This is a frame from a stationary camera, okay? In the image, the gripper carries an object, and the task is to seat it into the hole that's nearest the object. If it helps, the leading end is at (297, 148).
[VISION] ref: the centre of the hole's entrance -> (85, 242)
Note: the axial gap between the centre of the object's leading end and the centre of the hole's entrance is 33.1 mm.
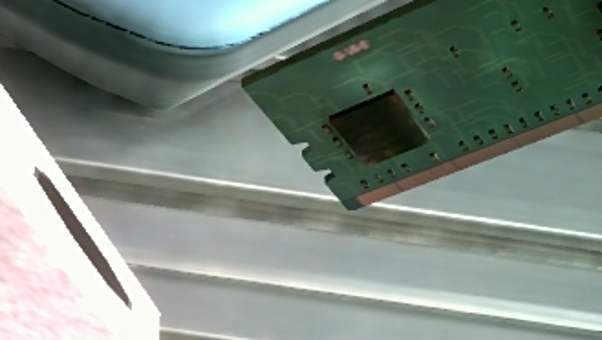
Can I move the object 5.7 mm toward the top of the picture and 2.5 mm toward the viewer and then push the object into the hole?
Not yet. That move goes the wrong way. Tilt the object's rear end 8° toward the bottom of the picture and 8° away from the viewer, pivoting on its leading end. Shift the object 5.7 mm toward the bottom of the picture and 2.5 mm toward the viewer. Then guide it straight in.
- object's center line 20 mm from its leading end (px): (432, 93)
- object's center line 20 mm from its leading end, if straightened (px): (442, 111)
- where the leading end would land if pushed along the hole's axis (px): (82, 203)
